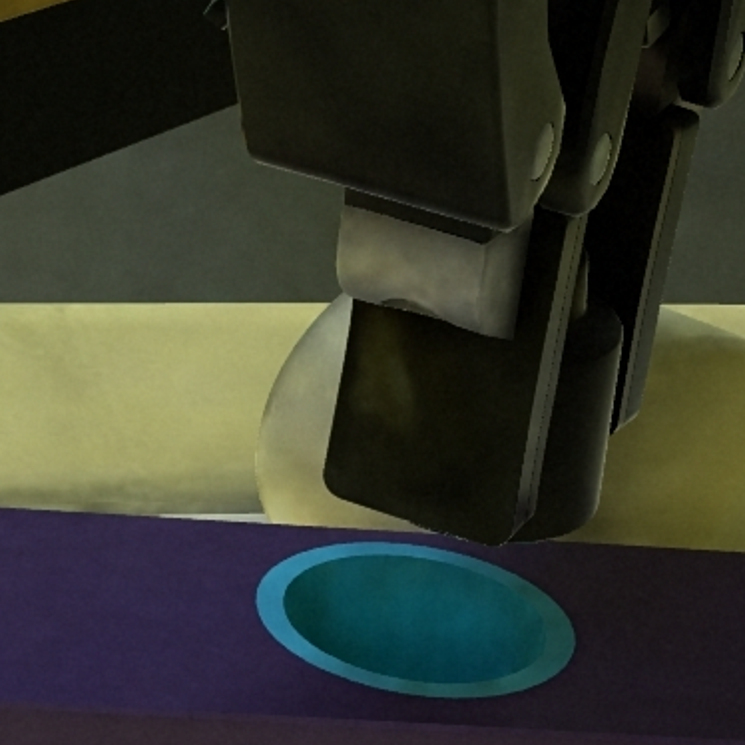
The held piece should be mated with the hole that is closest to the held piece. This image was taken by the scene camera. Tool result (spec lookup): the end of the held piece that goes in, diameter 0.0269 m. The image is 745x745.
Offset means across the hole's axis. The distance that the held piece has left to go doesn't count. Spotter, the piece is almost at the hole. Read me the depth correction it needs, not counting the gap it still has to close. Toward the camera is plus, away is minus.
-1.1 mm
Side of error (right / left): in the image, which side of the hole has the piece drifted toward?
Right
